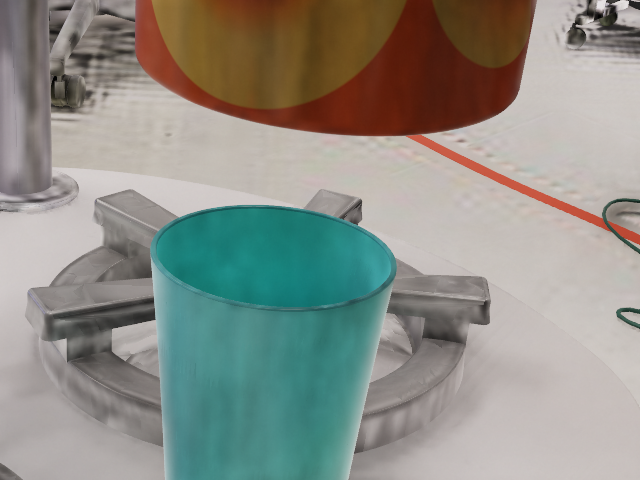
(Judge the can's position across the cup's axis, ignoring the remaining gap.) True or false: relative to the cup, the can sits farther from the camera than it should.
False
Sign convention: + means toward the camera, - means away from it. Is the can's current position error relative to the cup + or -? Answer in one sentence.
The error is +.
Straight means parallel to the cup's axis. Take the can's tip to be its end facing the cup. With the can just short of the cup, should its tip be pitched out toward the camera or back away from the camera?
Out toward the camera
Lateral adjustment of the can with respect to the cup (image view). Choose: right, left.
Left
